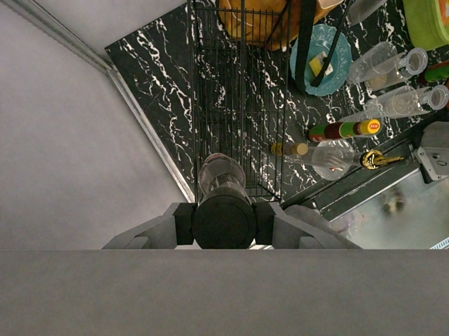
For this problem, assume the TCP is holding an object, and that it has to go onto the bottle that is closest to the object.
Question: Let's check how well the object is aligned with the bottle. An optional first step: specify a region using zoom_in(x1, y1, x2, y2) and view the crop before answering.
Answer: zoom_in(170, 170, 270, 270)
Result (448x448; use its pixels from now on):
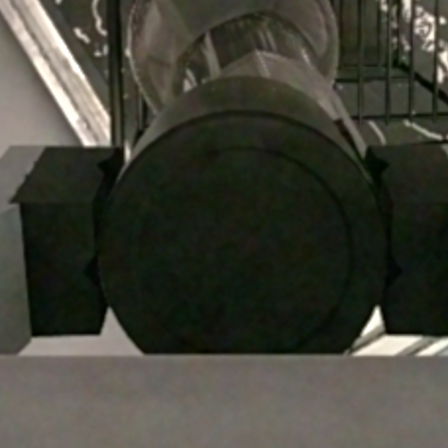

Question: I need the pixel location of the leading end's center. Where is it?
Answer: (244, 184)

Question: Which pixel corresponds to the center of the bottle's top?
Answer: (279, 166)

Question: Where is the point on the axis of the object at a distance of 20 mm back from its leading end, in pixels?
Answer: (243, 244)

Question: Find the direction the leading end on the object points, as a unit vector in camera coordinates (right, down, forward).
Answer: [0.01, -0.05, 1.00]

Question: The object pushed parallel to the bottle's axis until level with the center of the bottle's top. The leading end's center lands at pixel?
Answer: (240, 167)

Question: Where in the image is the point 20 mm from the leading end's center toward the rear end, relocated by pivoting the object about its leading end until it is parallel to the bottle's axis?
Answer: (259, 256)

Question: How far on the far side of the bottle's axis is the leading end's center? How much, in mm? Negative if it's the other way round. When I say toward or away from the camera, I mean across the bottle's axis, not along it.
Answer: -1.7

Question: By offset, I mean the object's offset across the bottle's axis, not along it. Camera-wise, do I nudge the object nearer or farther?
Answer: farther

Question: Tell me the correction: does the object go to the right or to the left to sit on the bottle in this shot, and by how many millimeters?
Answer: To the right, 6.0 millimeters

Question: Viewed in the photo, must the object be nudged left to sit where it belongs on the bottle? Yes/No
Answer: No

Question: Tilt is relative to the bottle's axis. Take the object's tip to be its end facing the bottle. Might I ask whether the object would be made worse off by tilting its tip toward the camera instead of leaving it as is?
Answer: No

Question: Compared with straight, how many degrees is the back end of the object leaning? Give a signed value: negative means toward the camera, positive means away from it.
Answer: -6°
